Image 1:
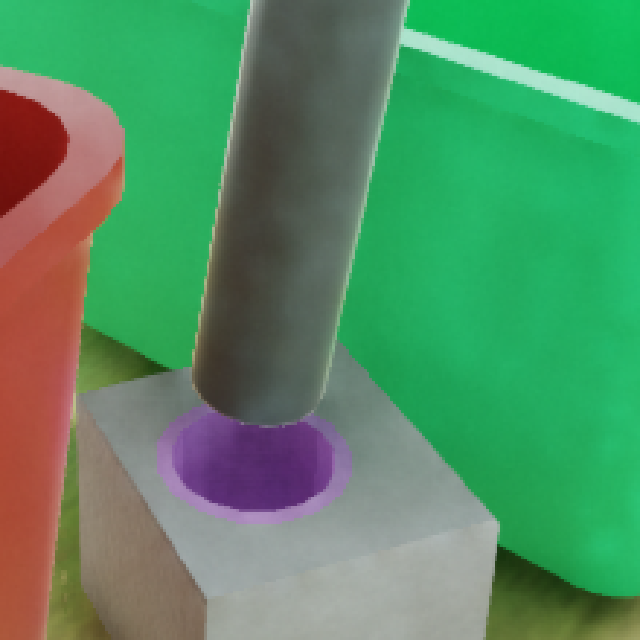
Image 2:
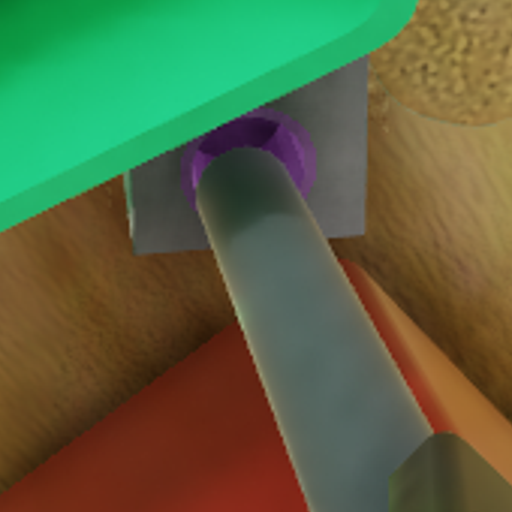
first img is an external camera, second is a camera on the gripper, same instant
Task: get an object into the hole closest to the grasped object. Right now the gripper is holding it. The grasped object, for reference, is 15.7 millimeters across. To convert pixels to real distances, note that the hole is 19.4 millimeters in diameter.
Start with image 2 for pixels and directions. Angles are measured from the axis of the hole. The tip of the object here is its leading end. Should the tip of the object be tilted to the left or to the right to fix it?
The tip should be tilted to the right.
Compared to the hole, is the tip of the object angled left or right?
Left.
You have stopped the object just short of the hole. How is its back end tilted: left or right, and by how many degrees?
Right, 4°
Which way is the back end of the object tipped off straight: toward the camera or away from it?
The back end is tipped toward the camera.
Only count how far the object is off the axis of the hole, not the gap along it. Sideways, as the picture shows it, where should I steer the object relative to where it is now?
Further right
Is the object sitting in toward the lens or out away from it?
in
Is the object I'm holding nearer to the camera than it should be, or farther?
It's nearer than it should be.
